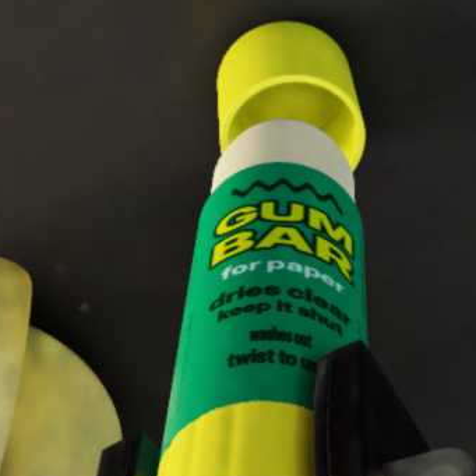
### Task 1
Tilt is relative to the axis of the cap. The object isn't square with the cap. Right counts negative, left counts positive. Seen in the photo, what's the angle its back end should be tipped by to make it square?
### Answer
-5°

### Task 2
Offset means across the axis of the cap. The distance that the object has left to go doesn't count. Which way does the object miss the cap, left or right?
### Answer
left

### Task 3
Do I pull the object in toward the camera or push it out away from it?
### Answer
Push it out away from the camera, 6.1 mm.

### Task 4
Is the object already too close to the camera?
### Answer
Yes

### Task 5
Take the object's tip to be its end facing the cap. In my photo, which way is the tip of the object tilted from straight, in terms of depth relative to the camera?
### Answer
Away from the camera

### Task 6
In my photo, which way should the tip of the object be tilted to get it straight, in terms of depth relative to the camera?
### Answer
Toward the camera

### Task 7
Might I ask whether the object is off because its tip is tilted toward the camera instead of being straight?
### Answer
No
